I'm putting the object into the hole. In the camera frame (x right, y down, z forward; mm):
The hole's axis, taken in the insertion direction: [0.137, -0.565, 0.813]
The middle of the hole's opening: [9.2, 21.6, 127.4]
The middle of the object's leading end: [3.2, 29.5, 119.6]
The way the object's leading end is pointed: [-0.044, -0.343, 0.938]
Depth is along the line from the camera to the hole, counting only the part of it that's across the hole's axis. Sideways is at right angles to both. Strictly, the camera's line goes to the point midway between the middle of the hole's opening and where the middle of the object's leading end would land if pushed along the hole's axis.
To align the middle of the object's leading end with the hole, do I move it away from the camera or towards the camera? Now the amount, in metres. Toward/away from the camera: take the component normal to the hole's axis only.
towards, 0.002 m
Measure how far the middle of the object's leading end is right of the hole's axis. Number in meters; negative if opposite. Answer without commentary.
-0.004
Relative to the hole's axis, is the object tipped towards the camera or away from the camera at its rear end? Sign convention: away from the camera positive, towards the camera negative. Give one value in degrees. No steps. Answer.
-16
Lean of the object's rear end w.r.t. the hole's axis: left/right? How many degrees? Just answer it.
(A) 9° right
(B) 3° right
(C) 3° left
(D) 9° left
A
